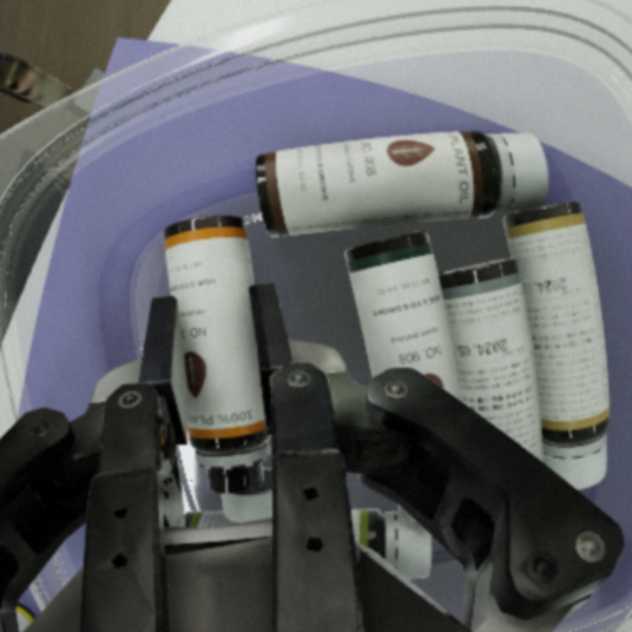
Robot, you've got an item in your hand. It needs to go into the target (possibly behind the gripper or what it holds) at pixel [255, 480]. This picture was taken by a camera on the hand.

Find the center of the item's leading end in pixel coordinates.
(236, 484)
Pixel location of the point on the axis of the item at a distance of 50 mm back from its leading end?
(215, 313)
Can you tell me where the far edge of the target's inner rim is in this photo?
(253, 470)
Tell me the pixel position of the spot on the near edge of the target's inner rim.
(257, 492)
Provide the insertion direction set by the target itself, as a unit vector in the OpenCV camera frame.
[0.12, 0.99, 0.11]
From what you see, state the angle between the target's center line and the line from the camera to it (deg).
68°
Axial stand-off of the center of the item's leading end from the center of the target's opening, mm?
1 mm
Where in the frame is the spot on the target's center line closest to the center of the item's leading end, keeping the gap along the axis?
(255, 476)
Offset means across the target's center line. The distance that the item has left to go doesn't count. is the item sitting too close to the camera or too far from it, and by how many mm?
too close to the camera, 5 mm
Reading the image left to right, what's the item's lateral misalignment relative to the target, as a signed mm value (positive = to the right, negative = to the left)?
-6 mm
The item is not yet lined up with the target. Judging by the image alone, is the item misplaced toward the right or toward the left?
Toward the left
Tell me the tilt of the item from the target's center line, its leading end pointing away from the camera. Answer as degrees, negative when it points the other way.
-5
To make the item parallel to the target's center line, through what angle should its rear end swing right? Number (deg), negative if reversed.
1
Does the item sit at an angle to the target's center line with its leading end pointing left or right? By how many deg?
Right, 1°
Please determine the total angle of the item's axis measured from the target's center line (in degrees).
5°
